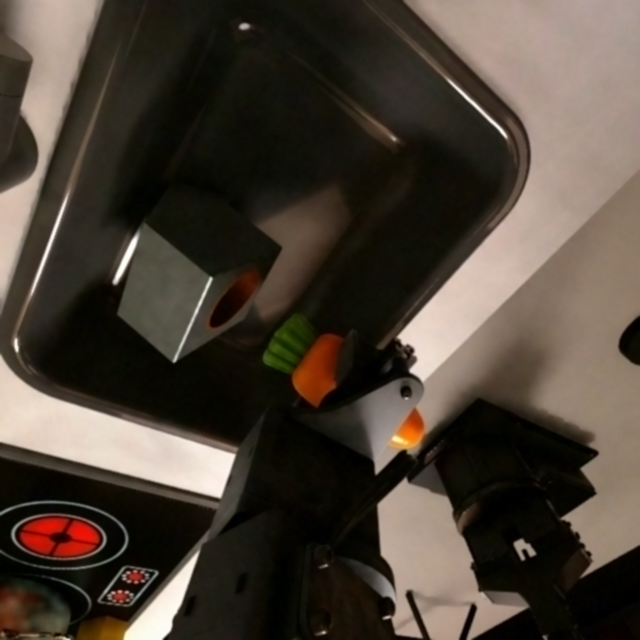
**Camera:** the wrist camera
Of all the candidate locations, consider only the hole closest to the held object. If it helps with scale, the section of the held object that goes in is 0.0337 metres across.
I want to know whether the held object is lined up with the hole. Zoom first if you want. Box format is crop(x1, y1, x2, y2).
crop(170, 160, 480, 470)
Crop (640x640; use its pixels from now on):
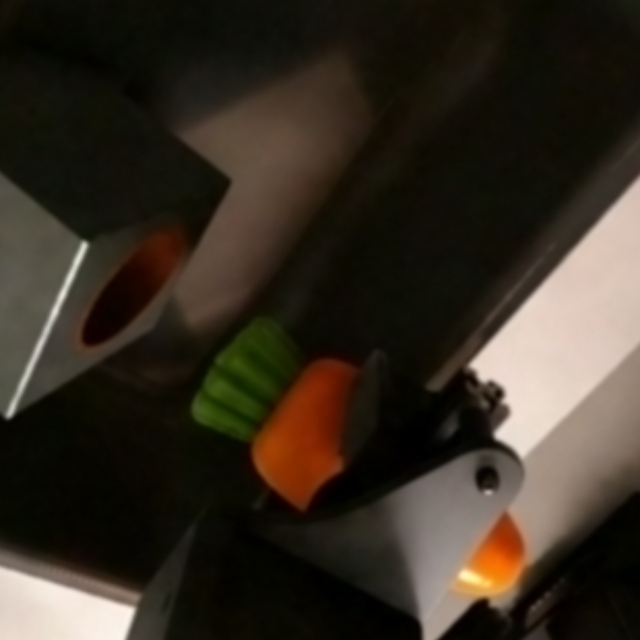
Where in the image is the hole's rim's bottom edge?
[86, 345]
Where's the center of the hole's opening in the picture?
[134, 289]
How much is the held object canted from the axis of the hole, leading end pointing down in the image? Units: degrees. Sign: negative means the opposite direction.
3
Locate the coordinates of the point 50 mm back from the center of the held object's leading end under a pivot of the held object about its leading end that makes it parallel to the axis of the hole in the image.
[372, 483]
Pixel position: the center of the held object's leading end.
[217, 356]
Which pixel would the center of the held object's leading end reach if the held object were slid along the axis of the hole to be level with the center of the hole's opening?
[139, 292]
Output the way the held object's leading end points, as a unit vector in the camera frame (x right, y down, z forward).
[-0.81, -0.59, 0.05]
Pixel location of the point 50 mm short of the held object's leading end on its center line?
[378, 473]
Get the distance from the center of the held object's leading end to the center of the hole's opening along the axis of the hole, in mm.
26.2 mm
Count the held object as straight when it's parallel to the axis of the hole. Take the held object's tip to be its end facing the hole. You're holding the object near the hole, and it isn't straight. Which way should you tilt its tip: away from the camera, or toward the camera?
away
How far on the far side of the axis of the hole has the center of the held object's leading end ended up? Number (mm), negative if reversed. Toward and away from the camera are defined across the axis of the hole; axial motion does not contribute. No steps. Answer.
4.7
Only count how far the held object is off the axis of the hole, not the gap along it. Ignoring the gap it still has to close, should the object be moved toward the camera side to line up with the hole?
Yes
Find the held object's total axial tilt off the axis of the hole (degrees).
5°
